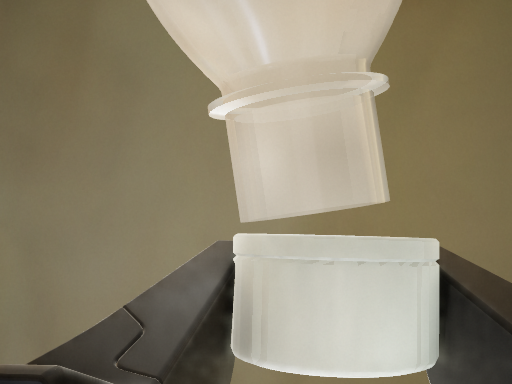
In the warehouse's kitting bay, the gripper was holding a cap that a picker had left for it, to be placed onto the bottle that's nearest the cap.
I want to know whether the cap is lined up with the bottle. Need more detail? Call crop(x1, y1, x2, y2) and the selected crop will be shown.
crop(202, 74, 512, 384)
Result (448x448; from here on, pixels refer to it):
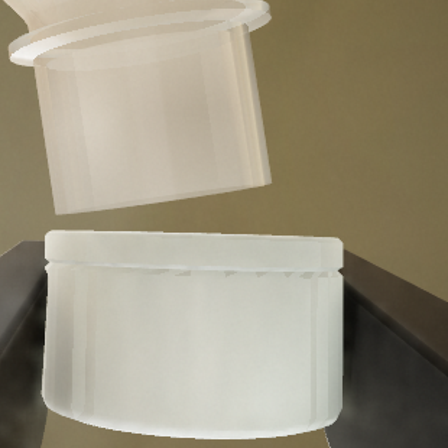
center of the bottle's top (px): (162, 199)
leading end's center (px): (191, 234)
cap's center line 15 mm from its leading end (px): (188, 371)
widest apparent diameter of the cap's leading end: 297 px
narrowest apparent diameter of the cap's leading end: 4 px
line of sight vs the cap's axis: 89 degrees
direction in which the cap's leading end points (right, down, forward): [0.03, -1.00, 0.08]
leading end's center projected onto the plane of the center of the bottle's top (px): (185, 196)
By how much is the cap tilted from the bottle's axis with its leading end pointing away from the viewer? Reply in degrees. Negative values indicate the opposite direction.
4
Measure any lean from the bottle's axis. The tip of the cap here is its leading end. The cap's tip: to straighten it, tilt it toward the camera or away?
Toward, by 4°.
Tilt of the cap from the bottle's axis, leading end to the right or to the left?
right
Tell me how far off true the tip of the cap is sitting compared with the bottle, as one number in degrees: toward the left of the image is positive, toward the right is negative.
-9°
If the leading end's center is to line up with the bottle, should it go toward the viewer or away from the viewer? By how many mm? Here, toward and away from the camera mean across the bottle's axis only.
Unclear from this view: somewhere between 13.0 mm toward and 13.0 mm away. I'd look again from closer, or from another side.
